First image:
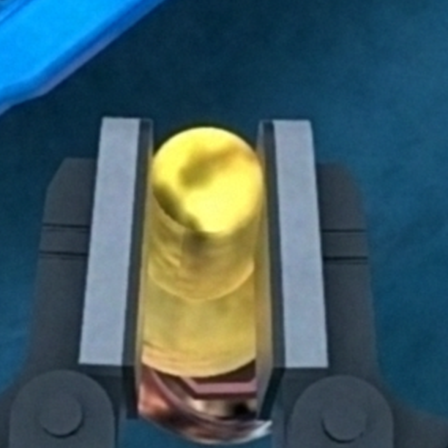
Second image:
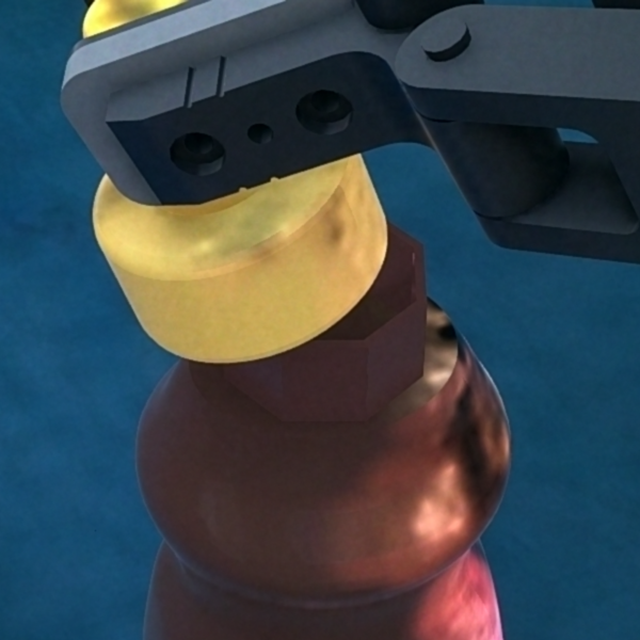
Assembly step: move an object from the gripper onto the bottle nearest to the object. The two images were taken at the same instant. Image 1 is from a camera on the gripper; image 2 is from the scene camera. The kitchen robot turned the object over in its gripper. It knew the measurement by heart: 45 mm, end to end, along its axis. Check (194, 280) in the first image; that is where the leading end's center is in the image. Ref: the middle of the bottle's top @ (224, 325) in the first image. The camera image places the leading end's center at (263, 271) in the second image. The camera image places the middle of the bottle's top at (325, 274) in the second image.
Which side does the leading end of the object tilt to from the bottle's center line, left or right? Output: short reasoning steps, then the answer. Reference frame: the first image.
Leading end at (194, 280)
30 mm back along its center line: (202, 219)
If it were straight, that would be at (195, 281)
The difference has a component of 7.1 px right
At about 6.8 px/mm, that's 7.1 / 6.8 = 1.0 mm
Its tail end leans asin(1.0 / 30) = 2° that way, so its leading end points left
Final answer: Left

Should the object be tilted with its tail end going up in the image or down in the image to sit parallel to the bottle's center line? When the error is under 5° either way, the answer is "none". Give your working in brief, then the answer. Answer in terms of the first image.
Leading end at (194, 280)
30 mm back along its center line: (202, 219)
If it were straight, that would be at (195, 281)
The difference has a component of 62.2 px up in the image
At about 6.8 px/mm, that's 62.2 / 6.8 = 9.1 mm
Its tail end leans asin(9.1 / 30) = 18° that way, so its leading end points down in the image
Final answer: Down

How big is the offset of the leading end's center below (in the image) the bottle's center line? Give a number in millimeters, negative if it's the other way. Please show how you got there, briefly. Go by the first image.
Leading end at (194, 280), bottle at (224, 325)
Gap along the axis ≈ 5.7 mm
Pushed straight on, it lands at (194, 280)
Its miss has a component of 45.2 px up in the image
Scale that way ≈ 5.51 px/mm
Offset = 45.2 / 5.51 = 8.2 mm
Final answer: -8.2
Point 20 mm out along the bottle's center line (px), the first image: (228, 330)
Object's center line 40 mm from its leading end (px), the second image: (157, 38)
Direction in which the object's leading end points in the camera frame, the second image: [0.32, 0.66, 0.68]
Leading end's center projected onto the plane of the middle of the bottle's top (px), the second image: (264, 301)

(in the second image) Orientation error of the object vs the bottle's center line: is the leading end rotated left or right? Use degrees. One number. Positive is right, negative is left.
+18

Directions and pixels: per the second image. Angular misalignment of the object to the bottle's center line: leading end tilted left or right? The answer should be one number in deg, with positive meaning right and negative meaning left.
+18
